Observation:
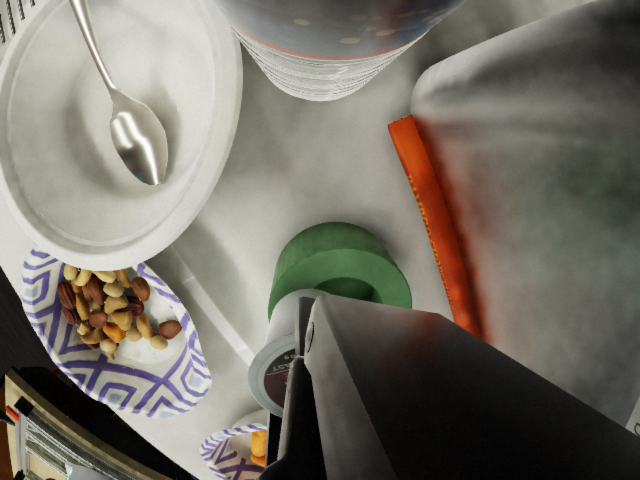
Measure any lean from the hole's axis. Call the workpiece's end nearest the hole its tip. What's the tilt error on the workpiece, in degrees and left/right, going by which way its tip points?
2° left
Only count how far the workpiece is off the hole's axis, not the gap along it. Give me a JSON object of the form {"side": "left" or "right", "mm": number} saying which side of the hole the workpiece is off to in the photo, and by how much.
{"side": "left", "mm": 16.7}
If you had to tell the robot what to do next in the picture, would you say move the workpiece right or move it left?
I'd say move it right.
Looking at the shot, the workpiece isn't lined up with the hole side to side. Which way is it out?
Left
